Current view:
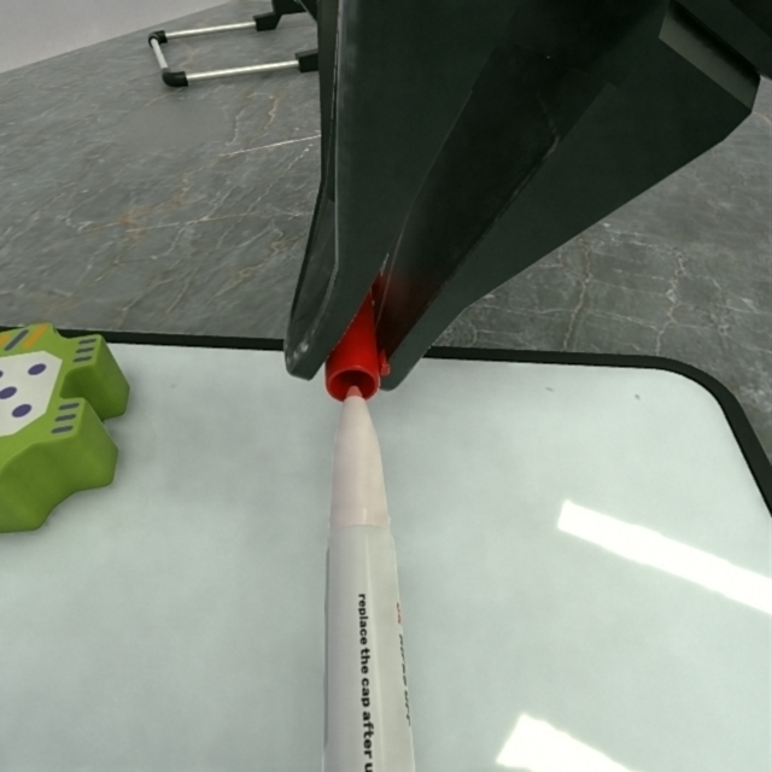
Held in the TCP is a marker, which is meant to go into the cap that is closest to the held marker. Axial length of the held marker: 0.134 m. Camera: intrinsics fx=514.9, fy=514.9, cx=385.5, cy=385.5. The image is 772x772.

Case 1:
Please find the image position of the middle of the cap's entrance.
(352, 385)
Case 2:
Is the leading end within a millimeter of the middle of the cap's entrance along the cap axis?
Yes
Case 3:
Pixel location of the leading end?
(354, 387)
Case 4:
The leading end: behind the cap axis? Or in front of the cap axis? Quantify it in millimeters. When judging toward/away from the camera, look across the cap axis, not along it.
Behind, 0.2 mm
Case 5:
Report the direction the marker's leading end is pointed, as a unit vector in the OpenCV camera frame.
[-0.07, -0.69, 0.72]
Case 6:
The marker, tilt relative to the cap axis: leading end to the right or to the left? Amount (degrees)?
Right, 0.8°
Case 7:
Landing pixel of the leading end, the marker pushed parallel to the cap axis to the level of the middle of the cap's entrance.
(354, 386)
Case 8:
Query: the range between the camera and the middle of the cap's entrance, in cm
10.0 cm
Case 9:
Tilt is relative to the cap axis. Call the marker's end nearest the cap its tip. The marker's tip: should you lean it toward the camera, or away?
toward
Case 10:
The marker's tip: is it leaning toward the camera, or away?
away
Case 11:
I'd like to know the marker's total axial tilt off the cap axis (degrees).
2.7°
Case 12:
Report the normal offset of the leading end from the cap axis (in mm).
0.3 mm
